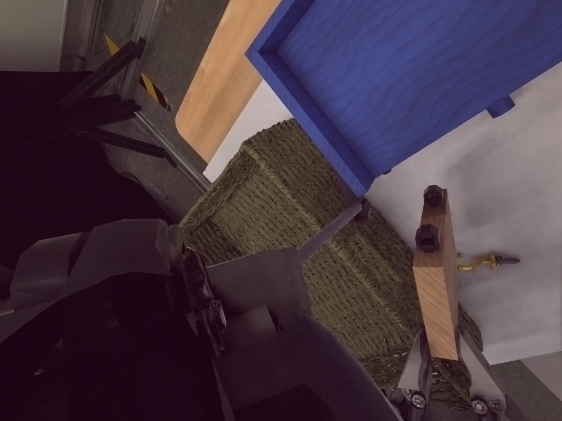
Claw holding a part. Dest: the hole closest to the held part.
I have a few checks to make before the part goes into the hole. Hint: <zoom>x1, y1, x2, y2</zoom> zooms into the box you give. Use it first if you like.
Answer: <zoom>290, 150, 390, 250</zoom>
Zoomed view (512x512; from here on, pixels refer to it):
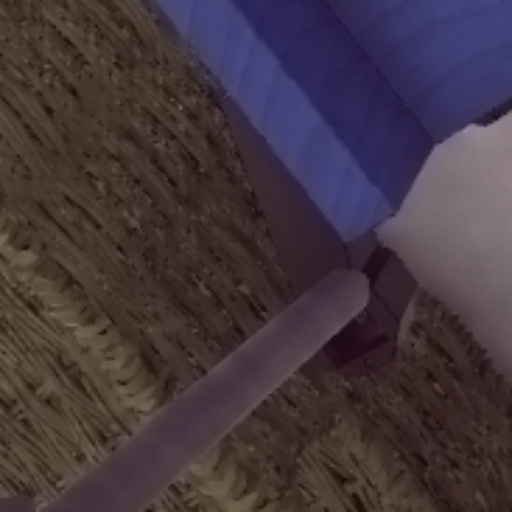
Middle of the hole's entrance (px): (344,329)
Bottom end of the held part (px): (356,281)

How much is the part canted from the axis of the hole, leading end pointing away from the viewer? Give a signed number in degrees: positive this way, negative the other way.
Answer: +4.7

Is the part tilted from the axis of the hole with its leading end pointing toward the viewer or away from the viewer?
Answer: Away
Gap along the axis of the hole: 3.2 mm
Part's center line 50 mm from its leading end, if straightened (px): (235,494)
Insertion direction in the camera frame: [0.45, -0.44, 0.77]
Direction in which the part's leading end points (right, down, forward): [0.55, -0.31, 0.78]
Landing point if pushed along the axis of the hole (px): (362,271)
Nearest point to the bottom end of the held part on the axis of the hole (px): (337,340)
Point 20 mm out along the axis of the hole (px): (302,404)

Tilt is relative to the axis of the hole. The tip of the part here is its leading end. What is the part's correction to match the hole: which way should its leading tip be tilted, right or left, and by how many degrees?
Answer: Left, 8.3 degrees

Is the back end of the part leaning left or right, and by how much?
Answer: Left, 8.3°
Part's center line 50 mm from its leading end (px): (189,426)

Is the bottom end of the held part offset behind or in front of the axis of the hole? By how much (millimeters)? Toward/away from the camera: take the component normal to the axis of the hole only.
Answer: In front, 9.0 mm

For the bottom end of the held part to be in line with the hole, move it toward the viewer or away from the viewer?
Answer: Away
